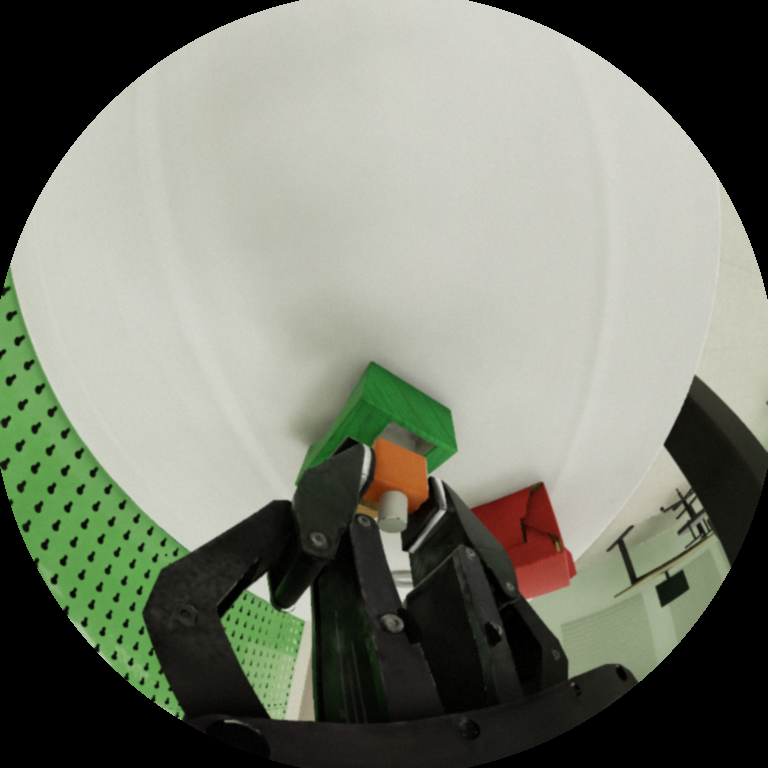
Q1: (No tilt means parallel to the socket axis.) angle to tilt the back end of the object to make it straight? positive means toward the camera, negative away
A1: -6.4°
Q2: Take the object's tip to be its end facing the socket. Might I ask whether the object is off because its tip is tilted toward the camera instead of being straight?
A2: No
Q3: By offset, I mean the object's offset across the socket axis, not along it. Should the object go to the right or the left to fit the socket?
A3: It should go to the right.
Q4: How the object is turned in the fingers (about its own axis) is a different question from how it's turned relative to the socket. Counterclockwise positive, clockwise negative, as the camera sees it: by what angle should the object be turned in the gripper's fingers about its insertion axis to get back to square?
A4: -2.7°
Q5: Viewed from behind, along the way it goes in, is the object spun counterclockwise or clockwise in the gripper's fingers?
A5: counterclockwise
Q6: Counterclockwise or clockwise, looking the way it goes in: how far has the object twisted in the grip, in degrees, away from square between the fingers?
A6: counterclockwise, 2.7 degrees
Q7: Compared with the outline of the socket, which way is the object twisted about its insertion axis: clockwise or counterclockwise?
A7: It's twisted counterclockwise.
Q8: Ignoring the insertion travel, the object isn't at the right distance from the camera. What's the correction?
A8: Move it farther from the camera.
